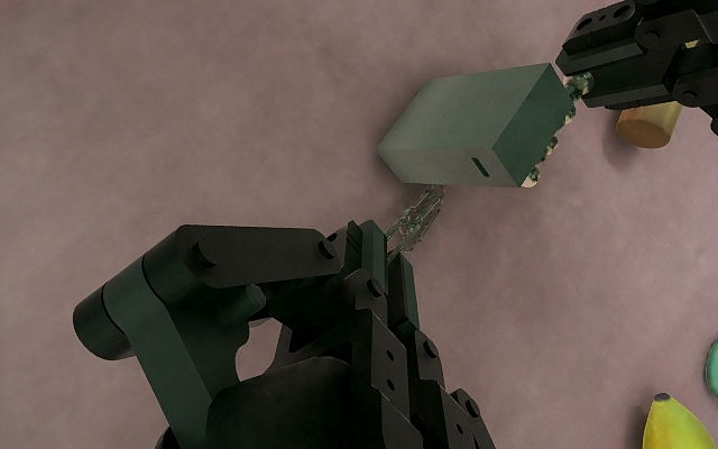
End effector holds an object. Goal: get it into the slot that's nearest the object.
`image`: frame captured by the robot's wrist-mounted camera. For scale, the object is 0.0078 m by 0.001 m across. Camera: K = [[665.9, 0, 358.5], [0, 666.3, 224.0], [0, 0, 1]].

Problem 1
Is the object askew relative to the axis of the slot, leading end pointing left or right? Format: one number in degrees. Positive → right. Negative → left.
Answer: 4
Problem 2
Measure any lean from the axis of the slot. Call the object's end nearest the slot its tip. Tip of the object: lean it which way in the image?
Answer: Left
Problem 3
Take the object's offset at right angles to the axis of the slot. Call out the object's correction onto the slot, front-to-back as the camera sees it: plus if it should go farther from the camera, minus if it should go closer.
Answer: +3.8 mm
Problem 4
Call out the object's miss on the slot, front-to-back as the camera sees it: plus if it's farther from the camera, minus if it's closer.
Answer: -3.8 mm
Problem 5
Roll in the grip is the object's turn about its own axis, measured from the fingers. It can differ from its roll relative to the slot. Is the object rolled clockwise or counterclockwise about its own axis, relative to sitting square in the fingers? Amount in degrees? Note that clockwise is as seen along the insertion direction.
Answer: clockwise, 4°
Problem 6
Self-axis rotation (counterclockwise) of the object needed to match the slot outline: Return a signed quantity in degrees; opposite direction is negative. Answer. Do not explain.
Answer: -4
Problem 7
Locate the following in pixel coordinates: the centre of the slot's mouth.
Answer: (480, 167)
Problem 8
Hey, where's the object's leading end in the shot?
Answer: (419, 210)
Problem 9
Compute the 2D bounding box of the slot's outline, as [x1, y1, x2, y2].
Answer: [471, 157, 489, 177]
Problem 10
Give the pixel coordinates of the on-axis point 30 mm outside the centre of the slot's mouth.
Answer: (433, 236)
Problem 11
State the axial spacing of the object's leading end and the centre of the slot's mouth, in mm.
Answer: 26.9 mm
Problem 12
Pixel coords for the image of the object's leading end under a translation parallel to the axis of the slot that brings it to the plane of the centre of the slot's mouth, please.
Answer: (463, 148)
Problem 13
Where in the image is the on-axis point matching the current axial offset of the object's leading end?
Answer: (438, 229)
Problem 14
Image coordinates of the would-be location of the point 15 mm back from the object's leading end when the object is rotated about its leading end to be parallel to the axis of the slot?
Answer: (393, 247)
